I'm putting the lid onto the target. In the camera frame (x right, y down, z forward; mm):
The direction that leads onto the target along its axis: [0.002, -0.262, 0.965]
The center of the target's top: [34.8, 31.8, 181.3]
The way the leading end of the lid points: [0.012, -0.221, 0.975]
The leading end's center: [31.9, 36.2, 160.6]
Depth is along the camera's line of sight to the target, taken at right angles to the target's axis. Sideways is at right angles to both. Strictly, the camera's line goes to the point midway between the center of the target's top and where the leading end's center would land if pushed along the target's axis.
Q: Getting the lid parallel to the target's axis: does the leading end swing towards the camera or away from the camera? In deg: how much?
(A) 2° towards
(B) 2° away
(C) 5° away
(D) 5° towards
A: A
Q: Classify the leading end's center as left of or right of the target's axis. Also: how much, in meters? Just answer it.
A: left, 0.002 m
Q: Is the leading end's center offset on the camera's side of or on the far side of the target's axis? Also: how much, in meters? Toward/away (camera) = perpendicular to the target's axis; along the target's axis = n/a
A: camera's side, 0.002 m
